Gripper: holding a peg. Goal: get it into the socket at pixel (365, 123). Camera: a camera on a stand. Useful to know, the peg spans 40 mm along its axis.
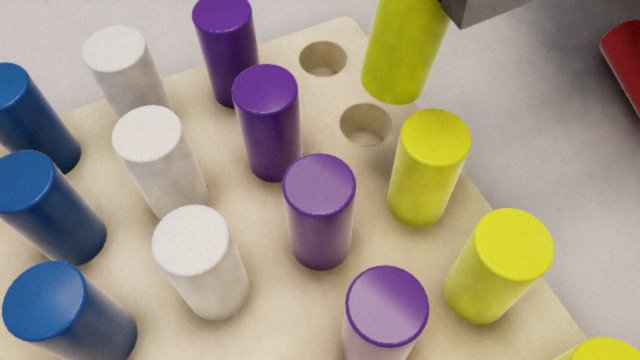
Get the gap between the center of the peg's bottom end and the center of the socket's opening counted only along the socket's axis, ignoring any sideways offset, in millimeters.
27.4 mm
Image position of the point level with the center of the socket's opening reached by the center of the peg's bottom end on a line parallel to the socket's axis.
(381, 150)
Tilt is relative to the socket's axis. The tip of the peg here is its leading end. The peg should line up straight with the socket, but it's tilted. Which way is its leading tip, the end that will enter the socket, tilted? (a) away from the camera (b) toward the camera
b
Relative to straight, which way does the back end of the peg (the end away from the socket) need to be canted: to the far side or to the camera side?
Camera side
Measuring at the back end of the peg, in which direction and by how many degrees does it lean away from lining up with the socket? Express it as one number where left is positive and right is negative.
-6°
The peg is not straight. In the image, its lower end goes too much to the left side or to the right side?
left
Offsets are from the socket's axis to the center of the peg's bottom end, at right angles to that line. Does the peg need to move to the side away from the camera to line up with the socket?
Yes
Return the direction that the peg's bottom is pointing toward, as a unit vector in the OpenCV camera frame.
[-0.11, 0.55, 0.83]
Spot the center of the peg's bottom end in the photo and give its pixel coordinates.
(392, 81)
